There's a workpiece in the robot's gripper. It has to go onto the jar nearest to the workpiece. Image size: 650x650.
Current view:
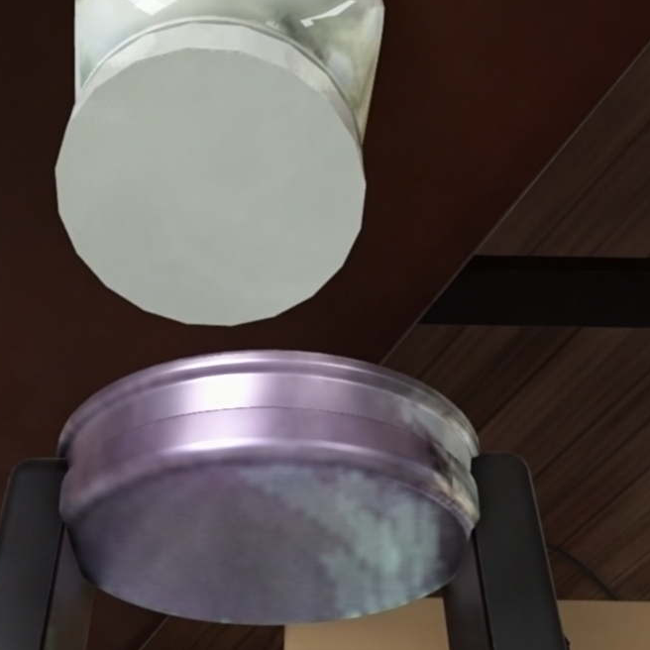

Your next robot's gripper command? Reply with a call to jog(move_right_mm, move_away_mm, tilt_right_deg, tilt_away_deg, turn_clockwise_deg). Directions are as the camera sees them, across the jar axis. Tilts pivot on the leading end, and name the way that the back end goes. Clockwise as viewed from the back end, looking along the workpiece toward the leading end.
jog(-8.7, -13.3, -2, -18, 0)
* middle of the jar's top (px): (211, 199)
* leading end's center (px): (269, 463)
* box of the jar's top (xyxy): [57, 47, 366, 326]
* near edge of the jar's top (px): (217, 47)
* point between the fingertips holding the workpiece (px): (269, 495)
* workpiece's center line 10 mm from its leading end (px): (269, 549)
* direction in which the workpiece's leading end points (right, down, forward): [-0.01, -0.83, 0.56]
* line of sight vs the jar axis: 28°
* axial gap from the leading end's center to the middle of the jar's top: 33.4 mm
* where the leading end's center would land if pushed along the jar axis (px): (272, 293)
